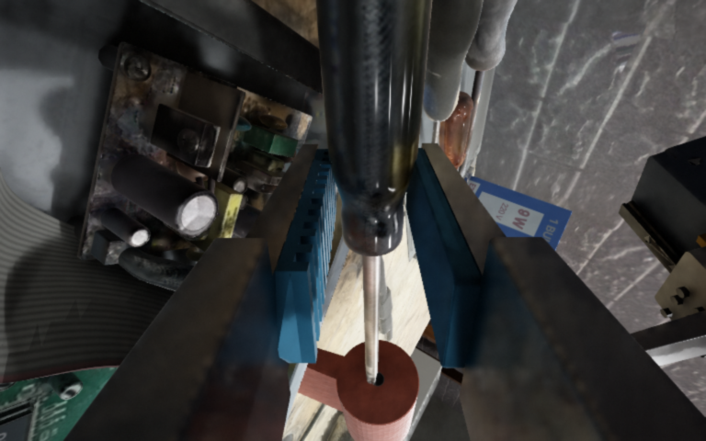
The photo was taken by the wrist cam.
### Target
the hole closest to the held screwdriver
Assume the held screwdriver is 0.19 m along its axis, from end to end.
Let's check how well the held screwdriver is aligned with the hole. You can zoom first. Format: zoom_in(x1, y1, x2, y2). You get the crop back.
zoom_in(330, 330, 430, 430)
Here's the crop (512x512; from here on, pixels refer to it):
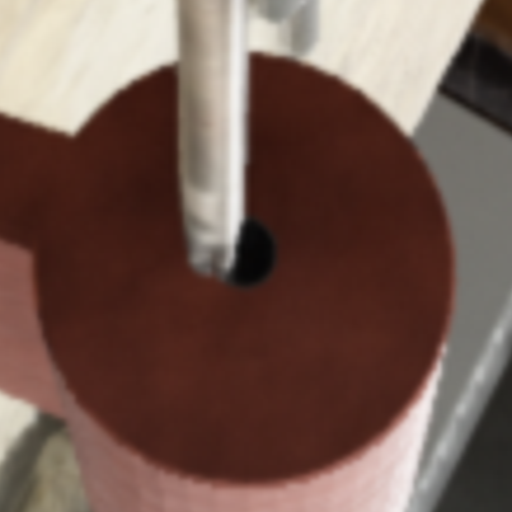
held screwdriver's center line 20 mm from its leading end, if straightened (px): (208, 185)
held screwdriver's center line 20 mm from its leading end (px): (213, 172)
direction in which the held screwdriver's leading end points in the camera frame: [0.03, 0.71, 0.71]
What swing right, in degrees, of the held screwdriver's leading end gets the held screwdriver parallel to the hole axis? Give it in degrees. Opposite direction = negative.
1
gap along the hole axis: 10.1 mm
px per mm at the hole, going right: 10.5
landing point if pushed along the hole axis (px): (214, 305)
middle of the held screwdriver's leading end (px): (213, 268)
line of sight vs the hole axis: 19°
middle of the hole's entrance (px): (242, 251)
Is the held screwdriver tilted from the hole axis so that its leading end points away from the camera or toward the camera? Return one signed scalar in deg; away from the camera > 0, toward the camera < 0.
-3
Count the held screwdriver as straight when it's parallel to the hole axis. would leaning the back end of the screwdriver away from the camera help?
no
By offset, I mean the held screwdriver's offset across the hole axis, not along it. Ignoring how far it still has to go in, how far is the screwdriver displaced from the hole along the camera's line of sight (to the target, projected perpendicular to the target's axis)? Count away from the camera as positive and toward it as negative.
-4.9 mm
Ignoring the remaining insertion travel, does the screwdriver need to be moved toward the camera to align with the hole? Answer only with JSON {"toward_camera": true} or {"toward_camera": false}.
{"toward_camera": false}
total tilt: 3°
